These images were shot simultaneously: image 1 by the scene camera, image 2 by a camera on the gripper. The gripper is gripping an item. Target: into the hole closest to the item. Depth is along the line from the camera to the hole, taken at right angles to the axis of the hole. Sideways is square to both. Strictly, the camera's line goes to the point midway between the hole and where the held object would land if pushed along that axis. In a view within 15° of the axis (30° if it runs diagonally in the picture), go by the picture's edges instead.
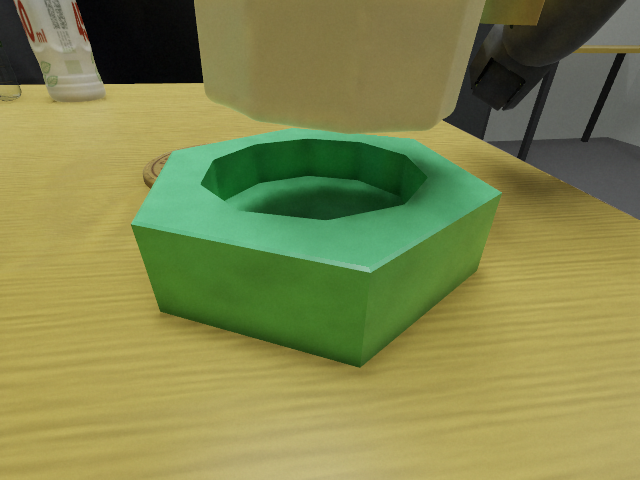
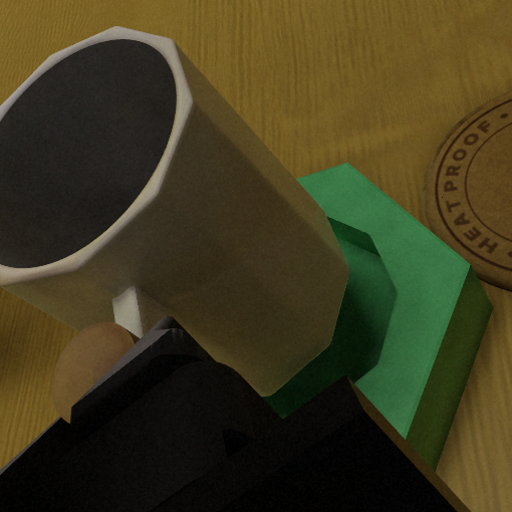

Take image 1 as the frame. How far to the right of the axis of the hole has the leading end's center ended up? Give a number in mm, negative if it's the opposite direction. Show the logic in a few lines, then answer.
Leading end at [329, 103], hole at [314, 168]
Gap along the axis ≈ 25.3 mm
Pushed straight in, it lands at [328, 171]
Its miss has a component of 13.9 px to the right
Scale that way ≈ 2.5 px/mm
Offset = 13.9 / 2.5 = 5.6 mm
Answer: 5.6
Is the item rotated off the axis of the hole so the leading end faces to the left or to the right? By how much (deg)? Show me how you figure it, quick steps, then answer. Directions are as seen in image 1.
Leading end at [329, 103]
20 mm back along its center line: [335, 37]
If it were straight, that would be at [331, 36]
The difference has a component of 4.4 px to the right
At about 3.1 px/mm, that's 4.4 / 3.1 = 1.4 mm
Its rear end leans asin(1.4 / 20) = 4° that way, so its leading end points to the left
Answer: left, 4°
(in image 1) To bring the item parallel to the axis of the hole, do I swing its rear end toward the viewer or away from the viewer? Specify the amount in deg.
away, 1°
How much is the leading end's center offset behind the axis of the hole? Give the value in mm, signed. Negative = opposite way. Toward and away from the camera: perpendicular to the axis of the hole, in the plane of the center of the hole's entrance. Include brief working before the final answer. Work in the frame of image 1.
Image 1: leading end at [329, 103], hole at [314, 168]
Image 2: leading end at [240, 291], hole at [280, 307]
Let g be the gap along the axis, d the offset away from image 1's camera, and s the offset to the right in image 1
s ≈ 5.5 mm
In image 1 it looks 22.5 mm out along the axis: 0.94 g + 0.34 d - 0.01 s = 22.5
In image 2 it looks 13.6 mm out along the axis: 0.57 g - 0.58 d - 0.57 s = 13.6
Solving: g = 25.4 mm, d = -3.9 mm
Answer: -3.9
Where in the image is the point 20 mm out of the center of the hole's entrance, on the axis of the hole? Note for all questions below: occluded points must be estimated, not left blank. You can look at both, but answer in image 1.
[314, 116]
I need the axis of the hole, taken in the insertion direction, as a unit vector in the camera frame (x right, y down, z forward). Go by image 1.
[-0.01, 0.85, 0.53]
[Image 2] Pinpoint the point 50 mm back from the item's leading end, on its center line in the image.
[167, 232]
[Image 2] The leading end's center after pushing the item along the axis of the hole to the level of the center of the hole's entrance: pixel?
[269, 320]
